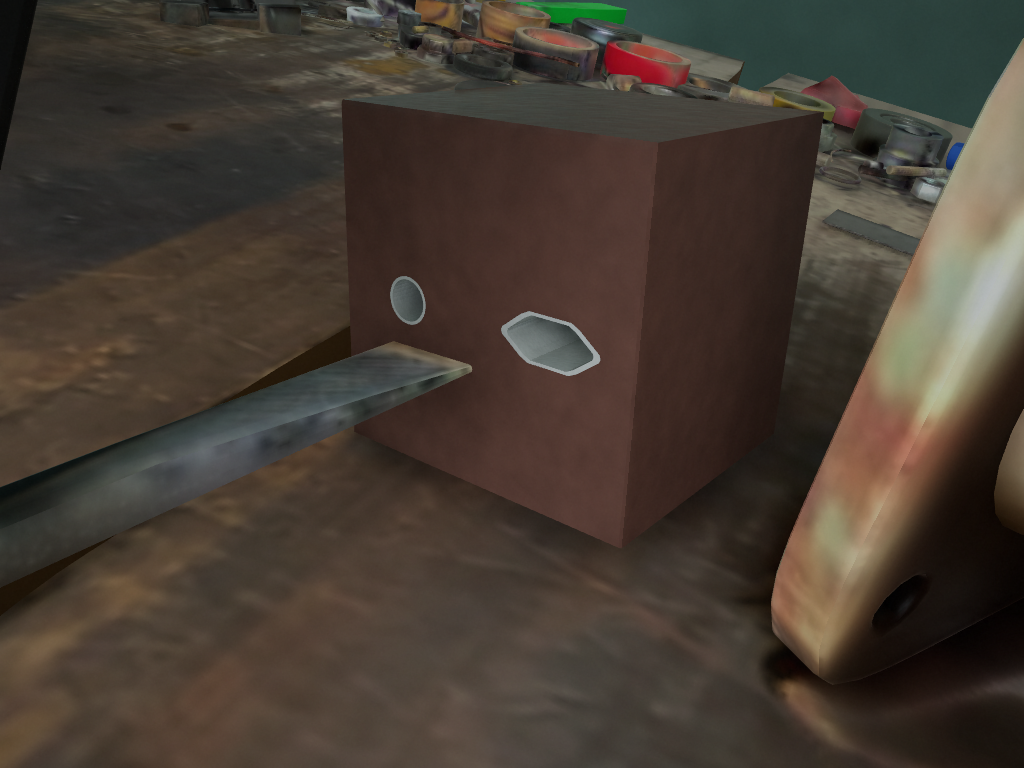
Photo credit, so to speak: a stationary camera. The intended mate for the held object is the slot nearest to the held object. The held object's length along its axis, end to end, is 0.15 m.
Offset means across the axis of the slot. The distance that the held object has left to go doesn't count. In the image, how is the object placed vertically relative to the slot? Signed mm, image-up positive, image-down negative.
+5.1 mm

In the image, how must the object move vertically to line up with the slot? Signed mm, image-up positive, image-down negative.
-5.1 mm
